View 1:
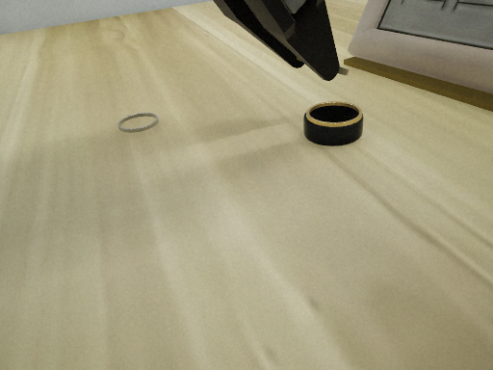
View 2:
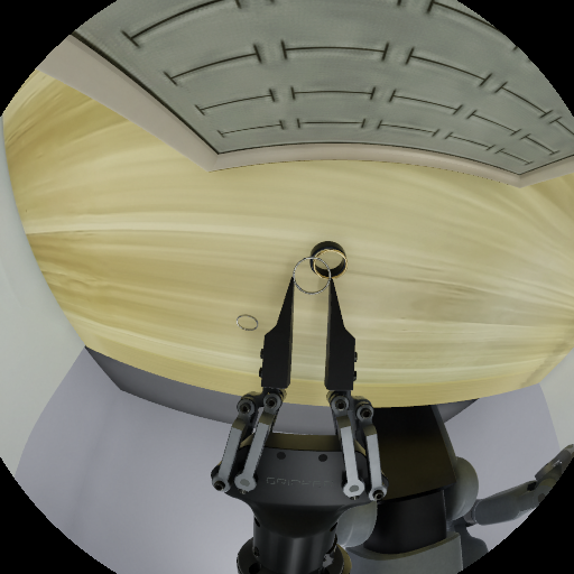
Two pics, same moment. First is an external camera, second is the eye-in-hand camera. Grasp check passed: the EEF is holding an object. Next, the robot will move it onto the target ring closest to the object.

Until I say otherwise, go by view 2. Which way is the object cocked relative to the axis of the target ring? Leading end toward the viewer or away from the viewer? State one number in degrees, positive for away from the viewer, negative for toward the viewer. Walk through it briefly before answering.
Leading end at [311, 275]
10 mm back along its center line: [311, 278]
If it were straight, that would be at [311, 286]
The difference has a component of 6.6 px toward the viewer
At about 1.55 px/mm, that's 6.6 / 1.55 = 4.3 mm
Its tail end leans asin(4.3 / 10) = 25° that way, so its leading end points away from the viewer
Answer: 25

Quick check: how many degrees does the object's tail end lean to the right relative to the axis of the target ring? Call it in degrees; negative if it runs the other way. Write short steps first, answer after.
Leading end at [311, 275]
10 mm back along its center line: [311, 278]
If it were straight, that would be at [311, 286]
The difference has a component of 0.6 px to the right
At about 1.93 px/mm, that's 0.6 / 1.93 = 0.3 mm
Its tail end leans asin(0.3 / 10) = 2° that way, so its leading end points to the left
Answer: 2

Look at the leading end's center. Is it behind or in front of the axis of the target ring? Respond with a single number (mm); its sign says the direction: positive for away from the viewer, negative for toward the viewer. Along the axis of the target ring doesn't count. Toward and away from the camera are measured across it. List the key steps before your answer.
View 2: leading end at [311, 275], target ring at [330, 265]
View 1: leading end at [321, 67], target ring at [334, 111]
Let g be the gap along the axis, d the offset away from view 2's camera, and s the offset to the right in view 2
s ≈ -11.3 mm
In view 2 it looks 4.0 mm out along the axis: 0.54 g + 0.84 d + 0.06 s = 4.0
In view 1 it looks 17.0 mm out along the axis: 0.92 g - 0.27 d - 0.29 s = 17.0
Solving: g = 13.9 mm, d = -3.4 mm
Answer: -3.4

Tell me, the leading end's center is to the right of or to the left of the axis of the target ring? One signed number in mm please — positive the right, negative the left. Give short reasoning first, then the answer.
Leading end at [311, 275], target ring at [330, 265]
Gap along the axis ≈ 14.0 mm
Pushed straight on, it lands at [311, 262]
Its miss has a component of 18.6 px to the left
Scale that way ≈ 1.64 px/mm
Offset = 18.6 / 1.64 = 11.3 mm
Answer: -11.3
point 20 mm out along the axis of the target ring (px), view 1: [335, 59]
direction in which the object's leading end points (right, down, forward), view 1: [-0.29, 0.90, 0.33]
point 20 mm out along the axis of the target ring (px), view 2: [333, 285]
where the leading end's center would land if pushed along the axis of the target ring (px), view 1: [321, 101]
